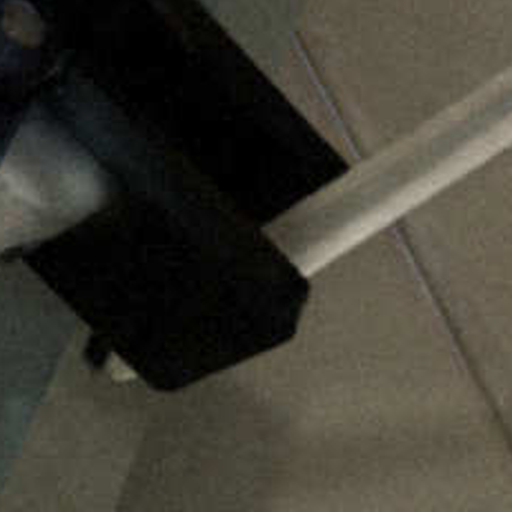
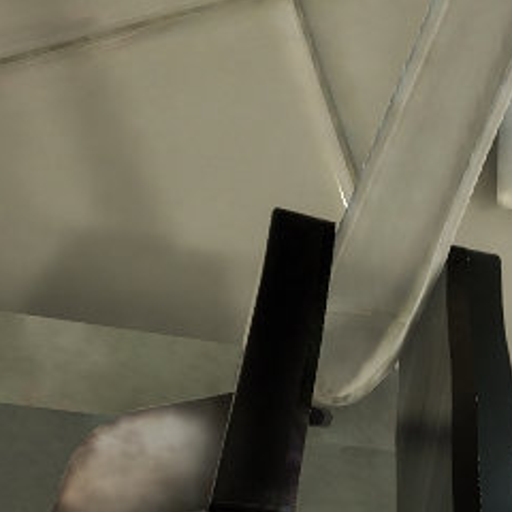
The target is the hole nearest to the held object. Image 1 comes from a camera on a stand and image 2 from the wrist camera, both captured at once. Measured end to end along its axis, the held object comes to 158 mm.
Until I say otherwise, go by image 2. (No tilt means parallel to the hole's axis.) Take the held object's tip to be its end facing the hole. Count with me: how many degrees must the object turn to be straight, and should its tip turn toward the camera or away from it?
14 degrees, toward the camera.
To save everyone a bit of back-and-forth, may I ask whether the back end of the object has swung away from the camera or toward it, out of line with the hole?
Toward
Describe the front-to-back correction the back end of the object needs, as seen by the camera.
Leaning away from the camera
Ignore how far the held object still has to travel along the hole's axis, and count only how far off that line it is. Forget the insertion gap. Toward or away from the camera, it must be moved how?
Toward the camera
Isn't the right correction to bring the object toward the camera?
Yes
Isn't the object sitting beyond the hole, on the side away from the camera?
Yes
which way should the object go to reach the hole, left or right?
left
